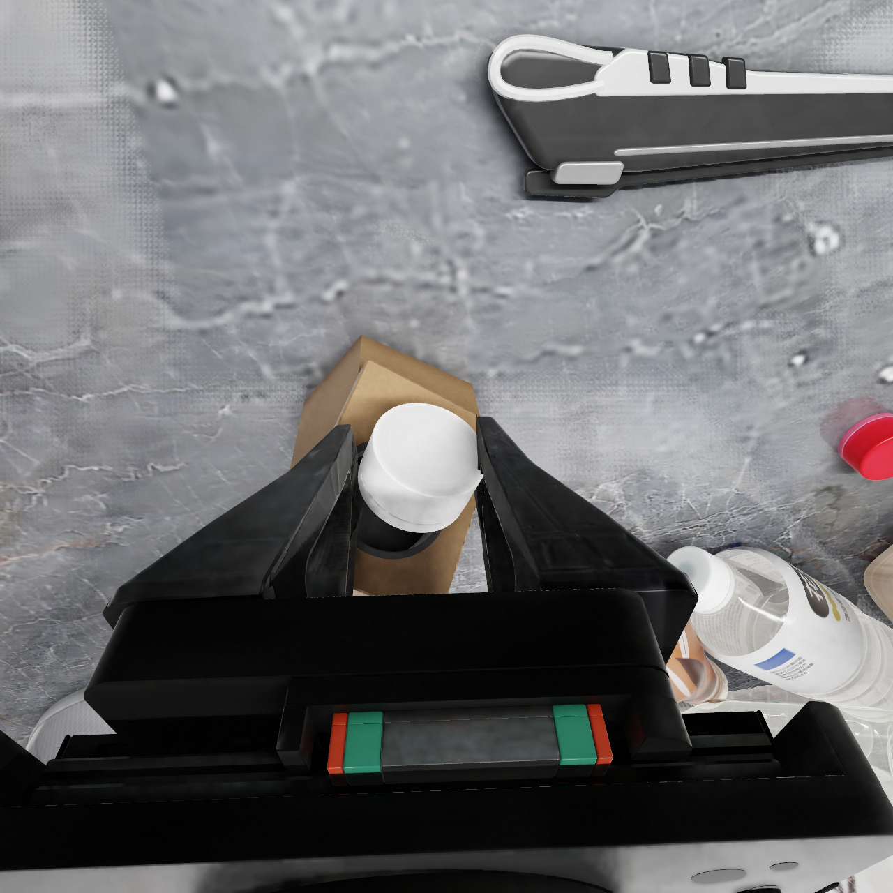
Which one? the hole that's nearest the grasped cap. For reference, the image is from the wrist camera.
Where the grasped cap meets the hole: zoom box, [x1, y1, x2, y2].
[270, 400, 520, 650]
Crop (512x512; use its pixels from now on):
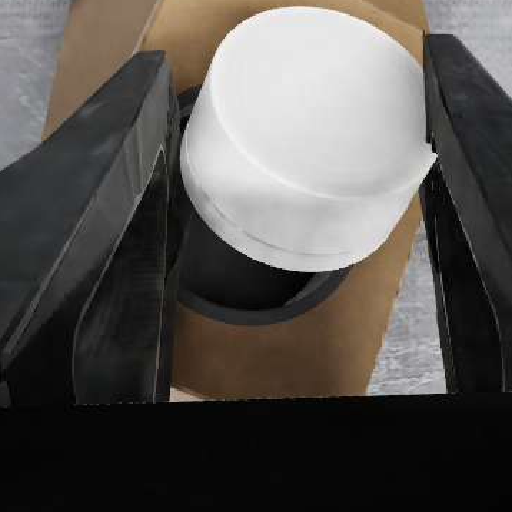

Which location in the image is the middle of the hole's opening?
[250, 197]

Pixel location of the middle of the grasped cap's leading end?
[293, 171]

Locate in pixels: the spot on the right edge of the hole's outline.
[354, 207]

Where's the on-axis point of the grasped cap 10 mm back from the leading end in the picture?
[314, 128]

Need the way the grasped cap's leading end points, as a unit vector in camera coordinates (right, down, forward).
[-0.32, 0.60, 0.73]

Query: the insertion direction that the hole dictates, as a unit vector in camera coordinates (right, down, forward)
[-0.38, 0.28, 0.88]

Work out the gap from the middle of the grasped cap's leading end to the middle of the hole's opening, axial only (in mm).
19

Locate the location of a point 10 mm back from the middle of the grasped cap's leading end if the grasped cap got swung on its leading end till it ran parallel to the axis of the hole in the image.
[318, 153]

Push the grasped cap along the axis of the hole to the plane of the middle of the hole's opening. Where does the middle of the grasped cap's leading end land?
[251, 200]

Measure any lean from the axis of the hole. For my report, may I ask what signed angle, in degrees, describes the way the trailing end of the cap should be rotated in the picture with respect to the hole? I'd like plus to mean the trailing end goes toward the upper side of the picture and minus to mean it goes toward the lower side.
-20°

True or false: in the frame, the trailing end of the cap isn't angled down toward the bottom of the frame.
True

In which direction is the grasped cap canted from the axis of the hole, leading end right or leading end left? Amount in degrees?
2° right
